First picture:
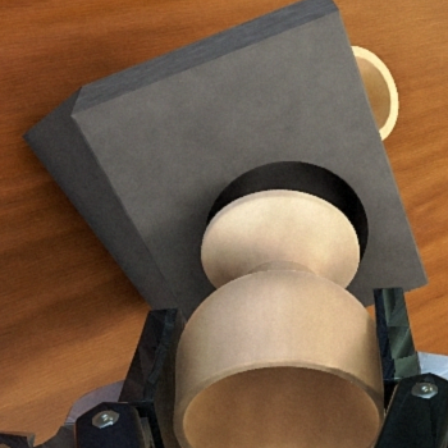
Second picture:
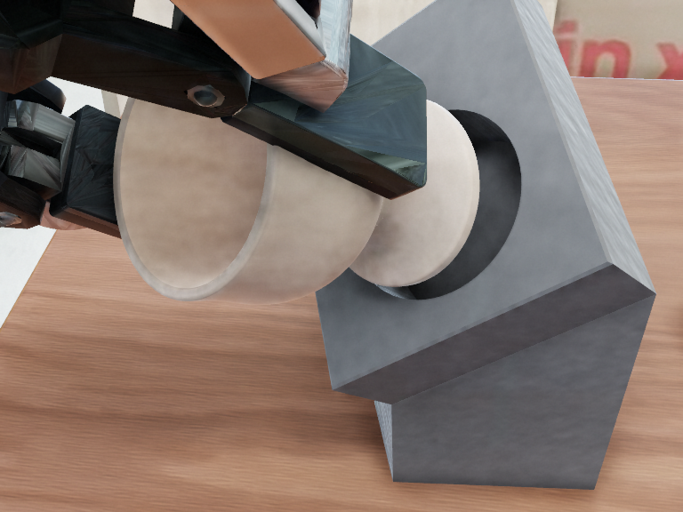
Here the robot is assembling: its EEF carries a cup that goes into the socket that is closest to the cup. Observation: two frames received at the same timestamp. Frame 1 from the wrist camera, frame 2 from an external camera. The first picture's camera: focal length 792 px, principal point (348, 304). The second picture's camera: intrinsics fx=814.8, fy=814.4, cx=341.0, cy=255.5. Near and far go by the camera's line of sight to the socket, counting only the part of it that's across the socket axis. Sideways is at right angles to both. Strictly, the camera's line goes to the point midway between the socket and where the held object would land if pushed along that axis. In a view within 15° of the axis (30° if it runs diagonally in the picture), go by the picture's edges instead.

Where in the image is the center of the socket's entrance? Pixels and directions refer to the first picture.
(287, 237)
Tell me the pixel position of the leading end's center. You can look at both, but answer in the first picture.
(280, 248)
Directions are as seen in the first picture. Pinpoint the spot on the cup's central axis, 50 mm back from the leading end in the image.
(282, 401)
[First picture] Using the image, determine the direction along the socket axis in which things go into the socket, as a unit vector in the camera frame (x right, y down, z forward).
[-0.16, -0.53, 0.83]
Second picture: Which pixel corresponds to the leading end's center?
(403, 192)
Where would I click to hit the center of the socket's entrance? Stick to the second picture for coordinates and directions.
(430, 202)
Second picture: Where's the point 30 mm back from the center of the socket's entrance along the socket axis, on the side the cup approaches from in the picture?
(345, 153)
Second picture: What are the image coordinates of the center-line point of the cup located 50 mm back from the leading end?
(219, 169)
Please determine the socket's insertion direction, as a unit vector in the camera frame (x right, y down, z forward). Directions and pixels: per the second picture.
[0.63, 0.27, 0.73]
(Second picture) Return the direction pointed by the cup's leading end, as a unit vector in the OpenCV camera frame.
[0.70, 0.03, 0.72]
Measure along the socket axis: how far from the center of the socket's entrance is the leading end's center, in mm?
6.7 mm
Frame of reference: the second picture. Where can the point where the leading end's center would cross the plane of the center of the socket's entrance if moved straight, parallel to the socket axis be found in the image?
(420, 202)
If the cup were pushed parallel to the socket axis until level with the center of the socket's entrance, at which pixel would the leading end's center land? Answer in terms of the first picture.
(278, 236)
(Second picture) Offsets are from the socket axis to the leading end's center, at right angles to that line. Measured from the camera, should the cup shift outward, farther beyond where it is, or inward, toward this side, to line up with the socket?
Inward
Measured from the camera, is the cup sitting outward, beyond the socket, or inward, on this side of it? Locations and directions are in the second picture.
Outward
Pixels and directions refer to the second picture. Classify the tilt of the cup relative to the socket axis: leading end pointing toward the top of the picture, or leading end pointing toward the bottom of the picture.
up
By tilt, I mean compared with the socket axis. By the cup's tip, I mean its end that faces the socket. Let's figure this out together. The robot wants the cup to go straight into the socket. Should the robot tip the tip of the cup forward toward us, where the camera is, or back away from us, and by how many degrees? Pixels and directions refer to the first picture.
Back away from us, 13 degrees.
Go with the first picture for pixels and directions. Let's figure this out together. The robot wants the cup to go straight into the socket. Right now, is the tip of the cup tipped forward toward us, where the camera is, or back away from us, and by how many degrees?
Forward toward us, 13 degrees.
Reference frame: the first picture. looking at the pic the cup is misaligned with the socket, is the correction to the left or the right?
to the right
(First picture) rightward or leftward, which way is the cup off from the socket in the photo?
leftward
